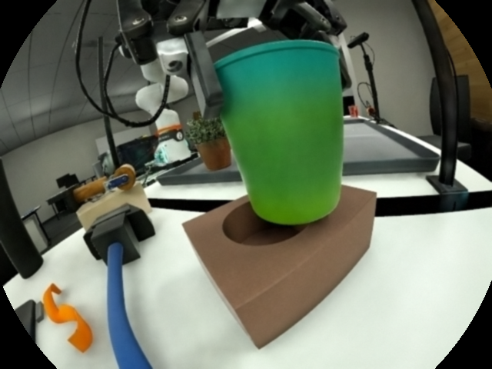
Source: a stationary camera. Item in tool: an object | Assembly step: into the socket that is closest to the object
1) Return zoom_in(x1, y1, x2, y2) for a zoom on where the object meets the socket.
zoom_in(160, 0, 430, 270)
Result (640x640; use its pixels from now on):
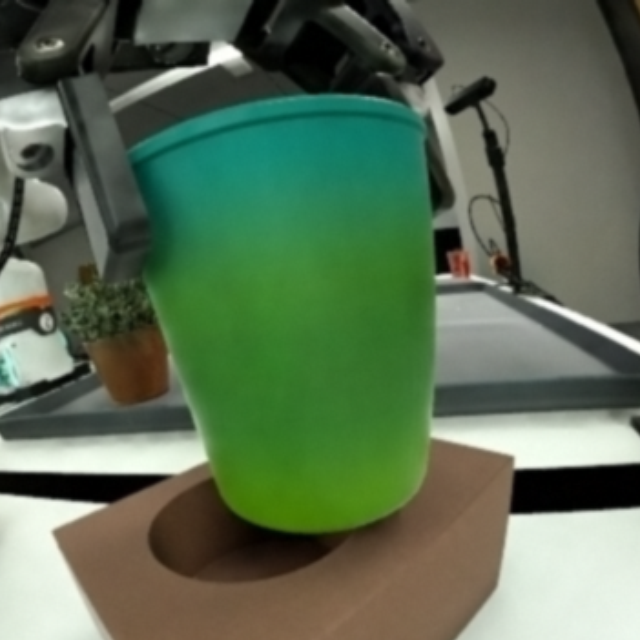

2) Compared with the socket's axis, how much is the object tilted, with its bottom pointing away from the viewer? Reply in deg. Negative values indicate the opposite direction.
4

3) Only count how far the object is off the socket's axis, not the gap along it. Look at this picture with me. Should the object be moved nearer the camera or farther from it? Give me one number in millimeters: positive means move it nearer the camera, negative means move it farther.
-2.7 mm

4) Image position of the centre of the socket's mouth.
(253, 511)

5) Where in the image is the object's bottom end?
(322, 472)

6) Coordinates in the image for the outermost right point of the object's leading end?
(418, 455)

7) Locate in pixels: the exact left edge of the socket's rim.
(150, 526)

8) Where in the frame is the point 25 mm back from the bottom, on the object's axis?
(310, 377)

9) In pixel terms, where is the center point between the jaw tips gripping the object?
(312, 260)

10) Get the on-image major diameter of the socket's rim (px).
218

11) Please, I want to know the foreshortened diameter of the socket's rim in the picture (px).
113

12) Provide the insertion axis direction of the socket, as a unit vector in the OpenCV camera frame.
[0.22, 0.92, 0.33]

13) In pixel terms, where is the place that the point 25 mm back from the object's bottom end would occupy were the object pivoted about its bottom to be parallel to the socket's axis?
(308, 375)

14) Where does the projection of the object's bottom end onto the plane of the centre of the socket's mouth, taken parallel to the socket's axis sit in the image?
(326, 504)

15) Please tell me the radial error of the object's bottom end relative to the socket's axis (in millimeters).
19.5

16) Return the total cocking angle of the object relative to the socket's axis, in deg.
4
